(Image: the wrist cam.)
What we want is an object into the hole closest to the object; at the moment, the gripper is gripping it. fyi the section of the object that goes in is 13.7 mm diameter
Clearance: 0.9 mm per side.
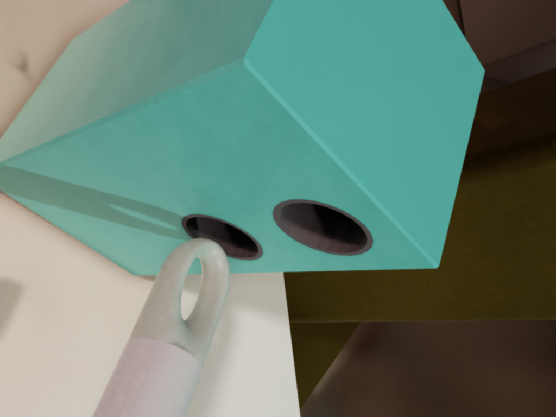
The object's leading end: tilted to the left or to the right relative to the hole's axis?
Left
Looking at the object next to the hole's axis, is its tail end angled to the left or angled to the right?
Right
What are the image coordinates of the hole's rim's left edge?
[186, 222]
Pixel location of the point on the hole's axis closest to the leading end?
[218, 246]
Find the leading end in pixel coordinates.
[209, 244]
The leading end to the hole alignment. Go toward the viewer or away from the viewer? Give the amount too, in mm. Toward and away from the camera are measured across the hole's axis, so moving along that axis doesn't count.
0.5 mm toward
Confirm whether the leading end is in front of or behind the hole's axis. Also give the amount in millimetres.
0.5 mm behind
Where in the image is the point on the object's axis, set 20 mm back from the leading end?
[173, 333]
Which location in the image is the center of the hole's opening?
[222, 238]
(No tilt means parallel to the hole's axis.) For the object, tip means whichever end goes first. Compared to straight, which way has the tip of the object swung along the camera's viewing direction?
Away from the camera
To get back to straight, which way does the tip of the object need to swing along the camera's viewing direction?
Toward the camera
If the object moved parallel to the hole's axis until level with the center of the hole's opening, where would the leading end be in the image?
[213, 235]
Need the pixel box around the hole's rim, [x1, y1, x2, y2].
[186, 216, 258, 258]
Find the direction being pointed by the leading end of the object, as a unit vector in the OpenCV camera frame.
[0.23, -0.74, 0.63]
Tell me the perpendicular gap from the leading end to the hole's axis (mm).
1.9
